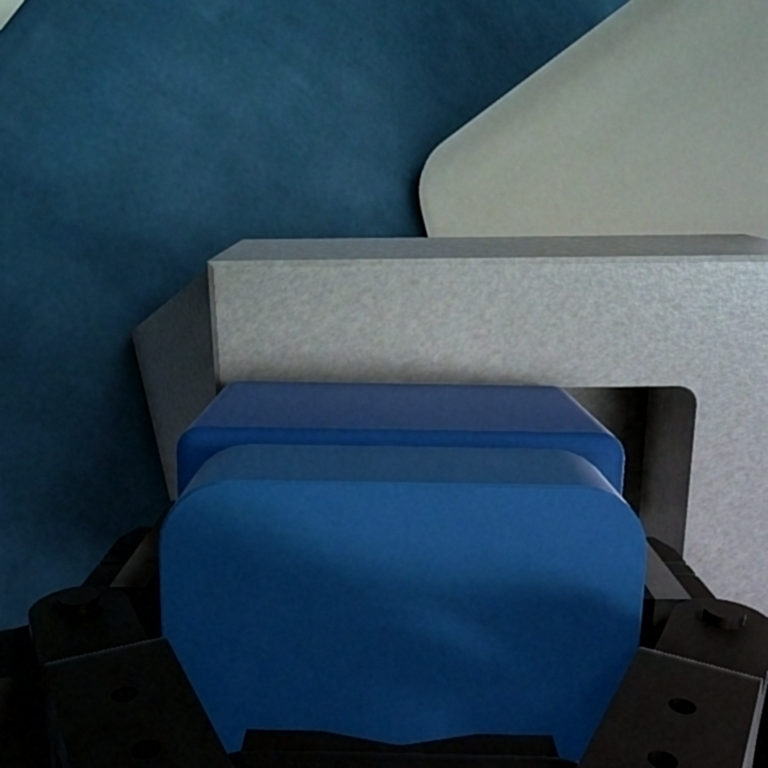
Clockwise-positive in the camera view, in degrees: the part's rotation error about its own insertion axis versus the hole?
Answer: 1.7°
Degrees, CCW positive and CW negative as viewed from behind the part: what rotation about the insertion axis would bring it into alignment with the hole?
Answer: 1.7°
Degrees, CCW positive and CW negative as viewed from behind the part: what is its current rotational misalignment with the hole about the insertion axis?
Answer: -1.7°
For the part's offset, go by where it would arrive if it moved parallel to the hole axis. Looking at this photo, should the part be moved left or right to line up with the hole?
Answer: It should be moved right.
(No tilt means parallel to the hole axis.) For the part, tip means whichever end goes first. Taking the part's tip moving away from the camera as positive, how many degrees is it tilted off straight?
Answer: 3.9°
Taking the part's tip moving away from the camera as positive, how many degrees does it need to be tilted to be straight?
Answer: -3.9°
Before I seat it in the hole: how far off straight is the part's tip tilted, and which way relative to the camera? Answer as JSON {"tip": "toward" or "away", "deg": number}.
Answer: {"tip": "away", "deg": 3.9}
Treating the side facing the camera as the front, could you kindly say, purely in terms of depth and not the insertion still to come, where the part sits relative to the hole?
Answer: In front of it
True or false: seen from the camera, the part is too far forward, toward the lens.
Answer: True
